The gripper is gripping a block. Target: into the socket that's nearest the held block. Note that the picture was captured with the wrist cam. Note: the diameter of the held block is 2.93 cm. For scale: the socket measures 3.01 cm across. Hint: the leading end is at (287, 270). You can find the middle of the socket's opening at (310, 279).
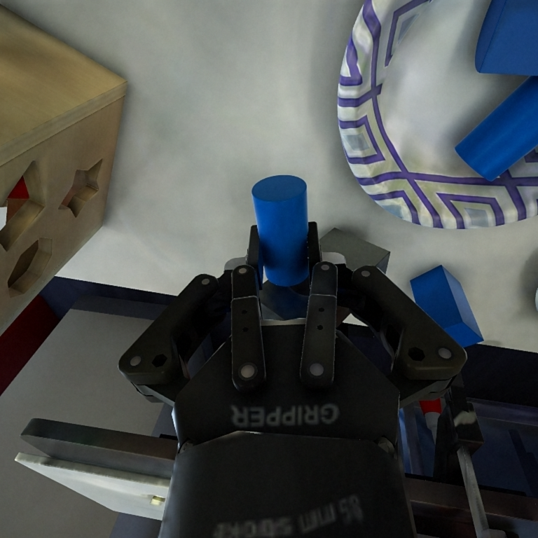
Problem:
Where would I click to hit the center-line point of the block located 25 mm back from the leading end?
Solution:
(284, 240)
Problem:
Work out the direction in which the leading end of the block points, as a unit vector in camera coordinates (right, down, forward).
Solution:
[0.11, 0.74, 0.67]
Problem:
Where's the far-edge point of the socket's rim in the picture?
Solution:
(308, 264)
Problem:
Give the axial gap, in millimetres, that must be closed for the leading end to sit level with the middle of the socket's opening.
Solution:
9.6 mm
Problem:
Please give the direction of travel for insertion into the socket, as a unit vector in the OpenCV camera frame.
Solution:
[0.10, 0.72, 0.68]
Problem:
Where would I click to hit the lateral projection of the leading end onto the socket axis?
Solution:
(310, 268)
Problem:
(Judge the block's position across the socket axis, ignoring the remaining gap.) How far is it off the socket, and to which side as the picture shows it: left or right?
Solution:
14.8 mm to the left
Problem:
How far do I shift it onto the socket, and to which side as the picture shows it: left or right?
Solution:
14.8 mm to the right
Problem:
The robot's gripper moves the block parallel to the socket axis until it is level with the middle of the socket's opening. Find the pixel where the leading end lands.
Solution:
(288, 280)
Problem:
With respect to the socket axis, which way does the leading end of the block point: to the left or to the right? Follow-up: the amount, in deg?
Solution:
1° right
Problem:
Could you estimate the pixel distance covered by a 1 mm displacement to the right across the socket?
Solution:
1.5
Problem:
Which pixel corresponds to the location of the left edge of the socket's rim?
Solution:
(287, 280)
